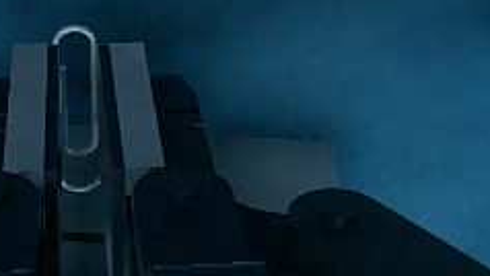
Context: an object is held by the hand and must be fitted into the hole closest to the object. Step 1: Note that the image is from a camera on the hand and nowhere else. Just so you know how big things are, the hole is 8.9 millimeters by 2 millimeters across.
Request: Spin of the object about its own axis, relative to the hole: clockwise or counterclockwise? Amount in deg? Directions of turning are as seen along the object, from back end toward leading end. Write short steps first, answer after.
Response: Across its leading end, its midline runs from (60, 192) to (100, 190)
Matched to the hole, that would run from (60, 190) to (100, 192)
So it's rolled about 8° counterclockwise
So: counterclockwise, 8 degrees

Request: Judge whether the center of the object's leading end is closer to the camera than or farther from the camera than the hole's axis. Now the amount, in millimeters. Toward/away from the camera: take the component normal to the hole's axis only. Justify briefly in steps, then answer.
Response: Leading end at (80, 191), hole at (81, 237)
Gap along the axis ≈ 2.1 mm
Pushed straight in, it lands at (80, 201)
Its miss has a component of 35.9 px farther from the camera
Scale that way ≈ 4.49 px/mm
Offset = 35.9 / 4.49 = 8.0 mm
So: farther, 8.0 mm

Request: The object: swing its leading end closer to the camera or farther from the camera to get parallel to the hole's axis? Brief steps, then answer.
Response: Leading end at (80, 191)
20 mm back along its center line: (78, 77)
If it were straight, that would be at (82, 92)
The difference has a component of 17.0 px farther from the camera
At about 4.17 px/mm, that's 17.0 / 4.17 = 4.1 mm
Its back end leans asin(4.1 / 20) = 12° that way, so its leading end points closer to the camera
So: farther

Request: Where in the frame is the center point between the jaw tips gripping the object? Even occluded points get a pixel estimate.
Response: (80, 122)

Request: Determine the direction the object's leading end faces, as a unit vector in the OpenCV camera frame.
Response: [-0.03, 0.89, 0.46]

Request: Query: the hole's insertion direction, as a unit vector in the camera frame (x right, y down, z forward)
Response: [-0.07, 0.78, 0.62]

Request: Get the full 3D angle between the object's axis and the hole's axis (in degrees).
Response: 12 degrees
